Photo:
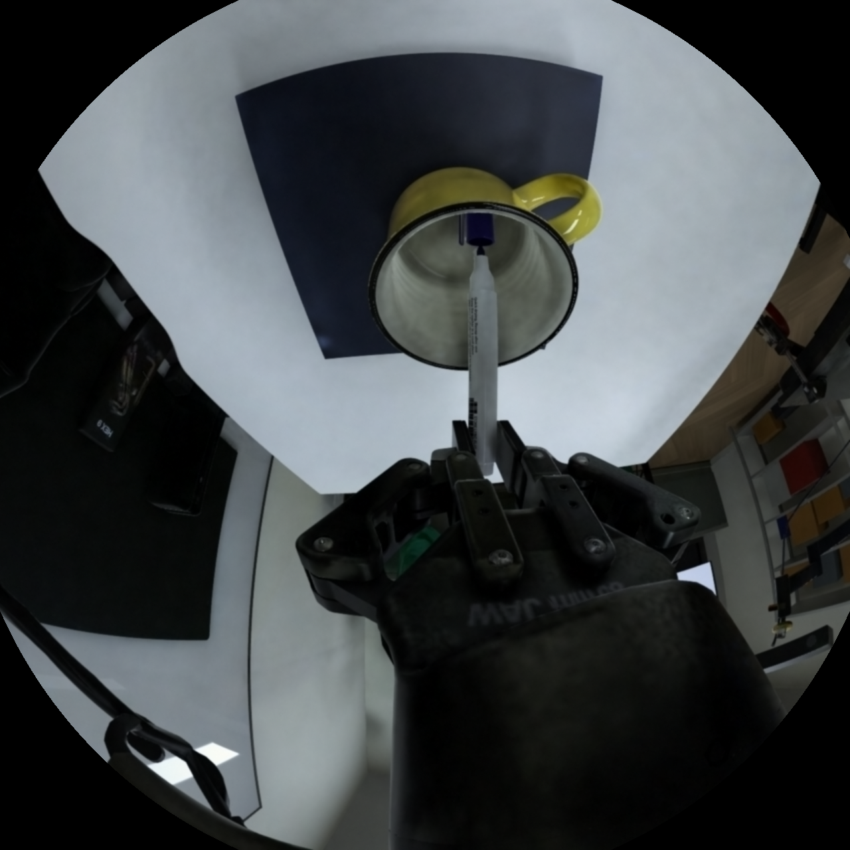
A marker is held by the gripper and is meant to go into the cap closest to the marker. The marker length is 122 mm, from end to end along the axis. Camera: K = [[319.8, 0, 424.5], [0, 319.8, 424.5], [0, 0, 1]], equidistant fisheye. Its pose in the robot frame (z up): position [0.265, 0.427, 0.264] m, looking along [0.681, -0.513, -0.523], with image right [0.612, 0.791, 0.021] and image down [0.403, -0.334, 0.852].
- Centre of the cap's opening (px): (480, 242)
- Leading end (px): (480, 245)
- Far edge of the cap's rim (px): (480, 246)
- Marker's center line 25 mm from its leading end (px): (482, 287)
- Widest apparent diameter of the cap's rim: 24 px
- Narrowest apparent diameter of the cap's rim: 9 px
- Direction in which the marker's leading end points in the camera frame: [0.01, -1.00, -0.10]
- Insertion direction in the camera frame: [0.00, -0.98, -0.19]
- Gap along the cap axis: 3 mm
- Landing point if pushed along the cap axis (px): (480, 240)

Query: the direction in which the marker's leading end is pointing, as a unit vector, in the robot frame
[-0.46, 0.39, -0.80]

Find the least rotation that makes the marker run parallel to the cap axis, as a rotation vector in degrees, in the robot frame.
[3, 4, 0]

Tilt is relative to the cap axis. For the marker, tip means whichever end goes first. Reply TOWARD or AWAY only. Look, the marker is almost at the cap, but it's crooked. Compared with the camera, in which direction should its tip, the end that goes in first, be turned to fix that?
TOWARD

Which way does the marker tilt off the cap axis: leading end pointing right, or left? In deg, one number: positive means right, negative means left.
-0.6

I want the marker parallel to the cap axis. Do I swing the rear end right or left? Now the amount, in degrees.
0.6 degrees left
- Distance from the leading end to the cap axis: 2 mm
